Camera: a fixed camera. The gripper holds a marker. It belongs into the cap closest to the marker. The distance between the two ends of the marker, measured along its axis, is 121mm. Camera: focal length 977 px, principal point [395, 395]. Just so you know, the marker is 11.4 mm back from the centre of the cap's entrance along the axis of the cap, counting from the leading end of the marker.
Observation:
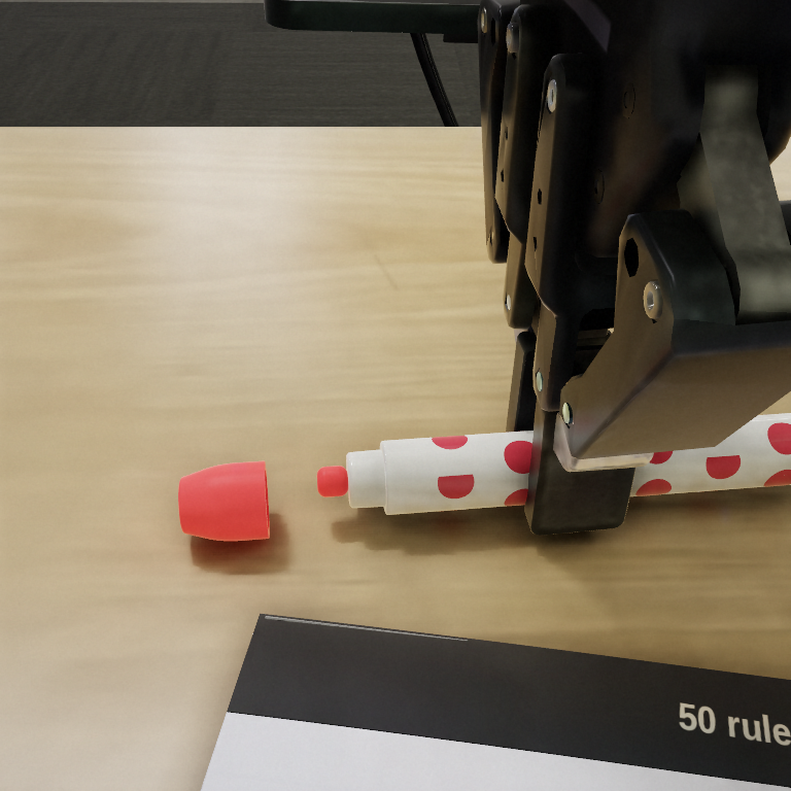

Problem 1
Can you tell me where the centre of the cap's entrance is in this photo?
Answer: [266, 499]
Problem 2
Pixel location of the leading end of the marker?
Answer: [317, 482]
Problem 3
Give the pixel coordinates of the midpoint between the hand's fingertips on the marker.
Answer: [562, 489]
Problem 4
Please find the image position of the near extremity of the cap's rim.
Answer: [265, 499]
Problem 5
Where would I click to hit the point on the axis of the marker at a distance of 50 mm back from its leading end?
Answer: [533, 467]
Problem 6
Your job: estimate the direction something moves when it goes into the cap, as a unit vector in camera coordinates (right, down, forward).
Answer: [-0.99, 0.06, -0.10]
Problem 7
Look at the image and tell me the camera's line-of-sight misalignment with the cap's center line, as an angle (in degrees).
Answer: 87.9°
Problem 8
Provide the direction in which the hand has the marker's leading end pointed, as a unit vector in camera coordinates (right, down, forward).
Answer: [-0.99, 0.06, -0.09]
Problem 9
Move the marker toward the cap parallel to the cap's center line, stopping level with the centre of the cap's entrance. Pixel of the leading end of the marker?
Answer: [266, 486]
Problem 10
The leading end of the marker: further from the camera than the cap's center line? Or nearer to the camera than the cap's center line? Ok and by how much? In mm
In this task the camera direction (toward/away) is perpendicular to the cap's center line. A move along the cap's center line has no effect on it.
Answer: Can't tell exactly from this view: somewhere between 6.0 mm nearer and 20.0 mm further. I'd look again from closer, or from another side.
